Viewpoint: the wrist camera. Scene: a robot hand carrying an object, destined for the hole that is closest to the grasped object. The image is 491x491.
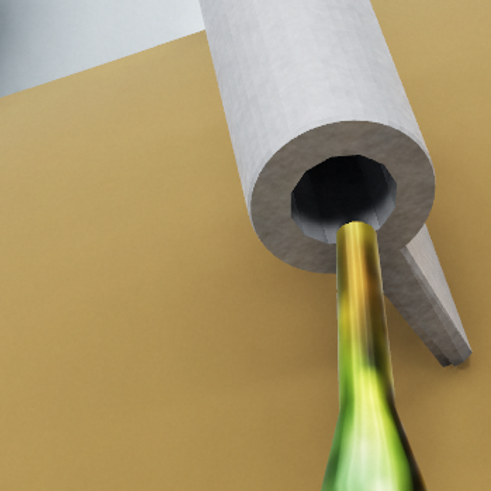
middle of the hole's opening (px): x=343, y=200
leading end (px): x=356, y=235
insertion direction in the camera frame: [-0.20, -0.72, 0.67]
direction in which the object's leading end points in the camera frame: [-0.06, -0.83, 0.56]
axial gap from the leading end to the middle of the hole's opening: 6.6 mm
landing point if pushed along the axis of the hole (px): x=340, y=185

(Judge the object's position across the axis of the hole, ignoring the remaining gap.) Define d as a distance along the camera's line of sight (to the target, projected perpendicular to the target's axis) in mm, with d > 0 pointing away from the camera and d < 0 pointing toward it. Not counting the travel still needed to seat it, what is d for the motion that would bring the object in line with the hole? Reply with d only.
1.6

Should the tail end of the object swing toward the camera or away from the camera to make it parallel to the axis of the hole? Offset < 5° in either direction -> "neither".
toward

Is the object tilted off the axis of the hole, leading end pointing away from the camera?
no

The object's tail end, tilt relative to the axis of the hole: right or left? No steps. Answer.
left

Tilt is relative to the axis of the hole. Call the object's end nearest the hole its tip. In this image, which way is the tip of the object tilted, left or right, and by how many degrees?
Right, 10.0 degrees
